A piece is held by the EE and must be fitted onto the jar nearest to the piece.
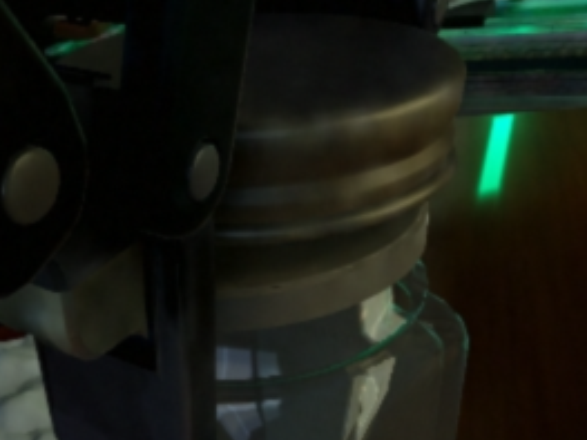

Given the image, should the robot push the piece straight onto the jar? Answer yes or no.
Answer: No. Tilt the piece's top 5.2° to the left and 2.0° further from the camera, pivoting on its lower end. Move the piece 1 mm to the left and 4 mm nearer to the camera. Then push it straight on.

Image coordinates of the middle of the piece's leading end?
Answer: (248, 158)

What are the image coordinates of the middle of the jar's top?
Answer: (243, 210)

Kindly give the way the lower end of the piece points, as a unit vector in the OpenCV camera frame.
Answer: [0.06, 0.78, 0.62]

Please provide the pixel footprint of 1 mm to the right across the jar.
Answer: 8.2

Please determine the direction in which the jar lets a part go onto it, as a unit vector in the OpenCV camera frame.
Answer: [0.15, 0.80, 0.58]

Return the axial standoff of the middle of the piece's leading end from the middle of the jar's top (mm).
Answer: 5 mm

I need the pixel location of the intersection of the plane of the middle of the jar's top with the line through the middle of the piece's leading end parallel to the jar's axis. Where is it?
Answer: (252, 196)

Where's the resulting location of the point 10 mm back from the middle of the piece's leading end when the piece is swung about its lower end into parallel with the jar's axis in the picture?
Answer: (240, 74)
